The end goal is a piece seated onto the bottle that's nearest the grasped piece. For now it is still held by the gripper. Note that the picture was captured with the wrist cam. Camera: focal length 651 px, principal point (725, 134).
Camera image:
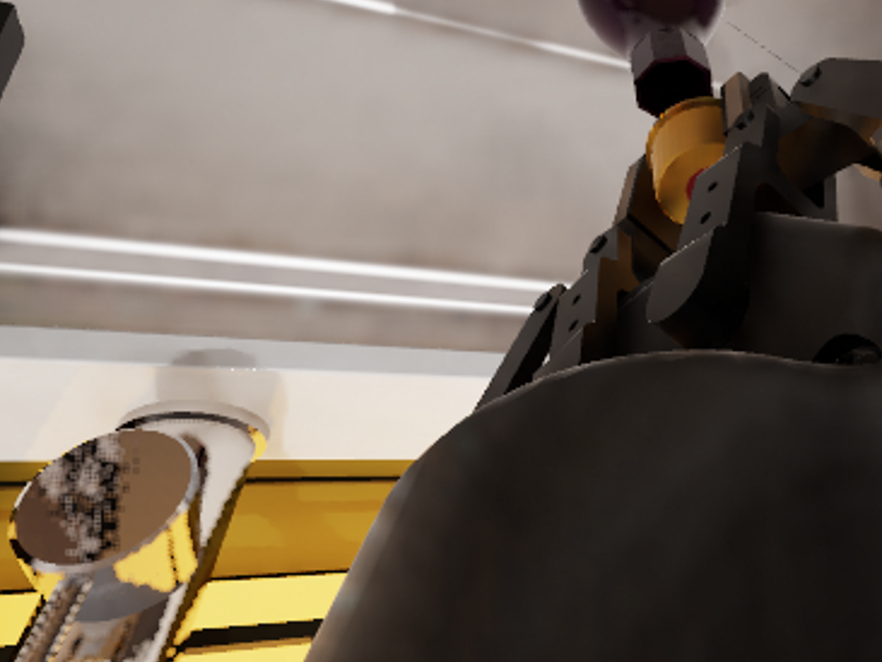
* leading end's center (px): (702, 147)
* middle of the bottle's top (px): (674, 89)
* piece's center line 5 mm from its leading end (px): (705, 156)
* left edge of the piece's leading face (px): (646, 159)
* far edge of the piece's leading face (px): (712, 191)
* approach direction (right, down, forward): [-0.18, -0.64, 0.74]
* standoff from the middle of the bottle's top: 26.4 mm
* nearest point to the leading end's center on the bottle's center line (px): (685, 144)
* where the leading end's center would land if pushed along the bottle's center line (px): (690, 92)

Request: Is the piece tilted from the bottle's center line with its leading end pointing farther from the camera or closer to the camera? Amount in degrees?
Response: farther, 9 degrees

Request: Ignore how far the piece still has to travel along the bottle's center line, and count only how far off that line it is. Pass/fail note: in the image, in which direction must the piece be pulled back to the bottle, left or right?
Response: Left

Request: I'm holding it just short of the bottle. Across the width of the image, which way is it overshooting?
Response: To the right.

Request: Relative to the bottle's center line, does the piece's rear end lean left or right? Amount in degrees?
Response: 0 degrees

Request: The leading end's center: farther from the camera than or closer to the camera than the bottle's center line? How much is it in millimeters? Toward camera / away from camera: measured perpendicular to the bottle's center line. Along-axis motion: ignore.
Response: farther, 2.6 mm
